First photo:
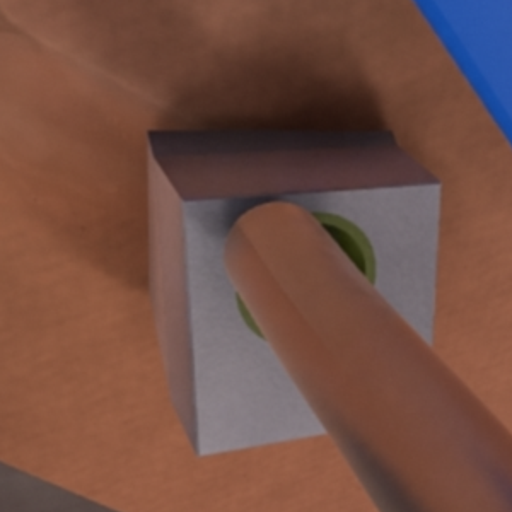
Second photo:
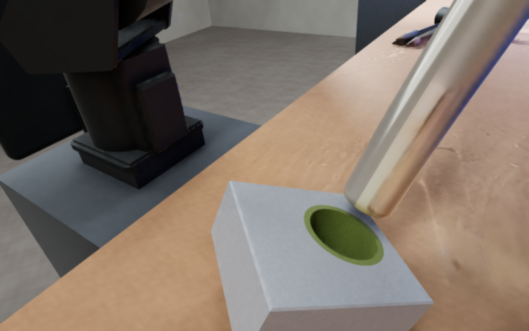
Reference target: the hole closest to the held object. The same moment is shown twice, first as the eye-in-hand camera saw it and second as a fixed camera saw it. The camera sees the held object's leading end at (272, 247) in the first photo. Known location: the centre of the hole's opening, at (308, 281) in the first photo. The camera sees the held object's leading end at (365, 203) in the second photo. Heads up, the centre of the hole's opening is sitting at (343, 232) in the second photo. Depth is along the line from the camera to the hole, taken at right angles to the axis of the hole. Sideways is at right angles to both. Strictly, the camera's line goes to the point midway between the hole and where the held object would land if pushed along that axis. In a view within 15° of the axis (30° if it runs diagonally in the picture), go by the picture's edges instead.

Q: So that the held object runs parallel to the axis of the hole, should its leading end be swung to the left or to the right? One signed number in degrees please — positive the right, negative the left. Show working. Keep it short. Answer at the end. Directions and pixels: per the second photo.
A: Leading end at (365, 203)
50 mm back along its center line: (450, 71)
If it were straight, that would be at (448, 71)
The difference has a component of 2.0 px to the right
At about 3.65 px/mm, that's 2.0 / 3.65 = 0.5 mm
Its tail end leans asin(0.5 / 50) = 1° that way, so its leading end points to the left
Answer: 1
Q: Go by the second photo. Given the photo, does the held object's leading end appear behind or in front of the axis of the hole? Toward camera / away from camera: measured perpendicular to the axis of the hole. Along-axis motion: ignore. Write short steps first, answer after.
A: The second photo: leading end at (365, 203), hole at (343, 232)
The first photo: leading end at (272, 247), hole at (308, 281)
Let g be the gap along the axis, d the offset away from the second photo's camera, and s the offset to the right in the second photo
s ≈ 0.8 mm
In the second photo it looks 12.8 mm out along the axis: 0.84 g + 0.54 d = 12.8
In the first photo it looks -8.5 mm out along the axis: 0.49 g - 0.86 d - 0.14 s = -8.5
Solving: g = 6.6 mm, d = 13.5 mm
Answer: behind
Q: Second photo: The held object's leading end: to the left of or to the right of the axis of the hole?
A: right
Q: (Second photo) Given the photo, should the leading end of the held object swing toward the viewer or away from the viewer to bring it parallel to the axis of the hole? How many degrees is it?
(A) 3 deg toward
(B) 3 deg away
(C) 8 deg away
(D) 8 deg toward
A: B
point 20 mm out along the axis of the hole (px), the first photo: (342, 325)
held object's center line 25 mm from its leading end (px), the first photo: (311, 298)
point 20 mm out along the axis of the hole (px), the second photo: (372, 185)
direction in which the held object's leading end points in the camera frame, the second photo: [-0.37, 0.82, 0.44]
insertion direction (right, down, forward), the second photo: [-0.34, 0.81, 0.48]
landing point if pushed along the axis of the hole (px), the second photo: (356, 217)
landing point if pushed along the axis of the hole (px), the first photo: (262, 234)
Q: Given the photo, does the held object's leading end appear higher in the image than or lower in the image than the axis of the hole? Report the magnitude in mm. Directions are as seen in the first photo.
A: 11.5 mm higher
